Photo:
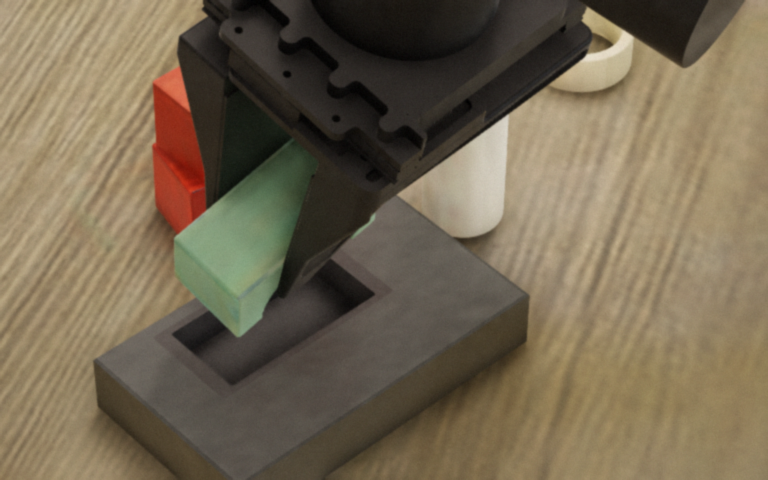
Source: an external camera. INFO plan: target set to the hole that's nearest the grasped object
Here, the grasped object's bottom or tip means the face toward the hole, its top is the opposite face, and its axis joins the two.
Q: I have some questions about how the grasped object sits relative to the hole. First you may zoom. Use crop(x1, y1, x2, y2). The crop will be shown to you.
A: crop(110, 110, 450, 450)
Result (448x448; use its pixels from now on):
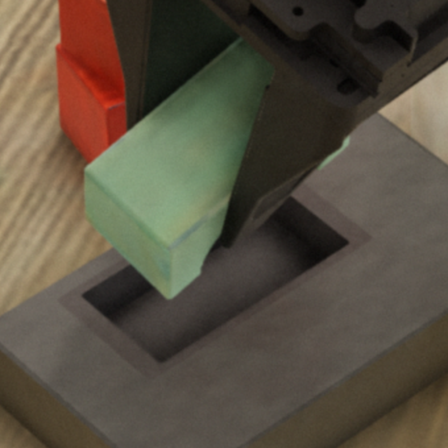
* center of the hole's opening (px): (216, 268)
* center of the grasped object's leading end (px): (218, 181)
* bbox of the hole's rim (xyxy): [80, 178, 350, 364]
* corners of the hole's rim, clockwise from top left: (80, 295), (269, 178), (350, 242), (160, 364)
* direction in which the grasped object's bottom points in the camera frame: [-0.05, 0.42, 0.90]
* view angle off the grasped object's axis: 25°
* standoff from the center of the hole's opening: 0.029 m
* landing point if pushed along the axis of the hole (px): (220, 265)
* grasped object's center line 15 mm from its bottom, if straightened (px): (216, 136)
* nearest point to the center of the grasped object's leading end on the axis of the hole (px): (214, 185)

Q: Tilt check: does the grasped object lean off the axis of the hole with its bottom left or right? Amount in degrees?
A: 1° left

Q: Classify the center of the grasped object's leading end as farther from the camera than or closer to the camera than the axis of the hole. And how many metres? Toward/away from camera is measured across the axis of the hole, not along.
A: 0.001 m farther

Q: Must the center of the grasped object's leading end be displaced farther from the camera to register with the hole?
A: no

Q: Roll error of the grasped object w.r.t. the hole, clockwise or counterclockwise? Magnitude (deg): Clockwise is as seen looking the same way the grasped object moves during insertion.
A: 3° counterclockwise

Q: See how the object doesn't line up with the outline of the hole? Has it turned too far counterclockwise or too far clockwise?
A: counterclockwise

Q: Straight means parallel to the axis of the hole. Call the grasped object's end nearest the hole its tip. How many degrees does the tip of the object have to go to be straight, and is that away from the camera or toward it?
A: 21°, toward the camera

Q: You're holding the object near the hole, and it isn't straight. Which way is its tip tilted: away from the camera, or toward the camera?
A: away
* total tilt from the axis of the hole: 21°
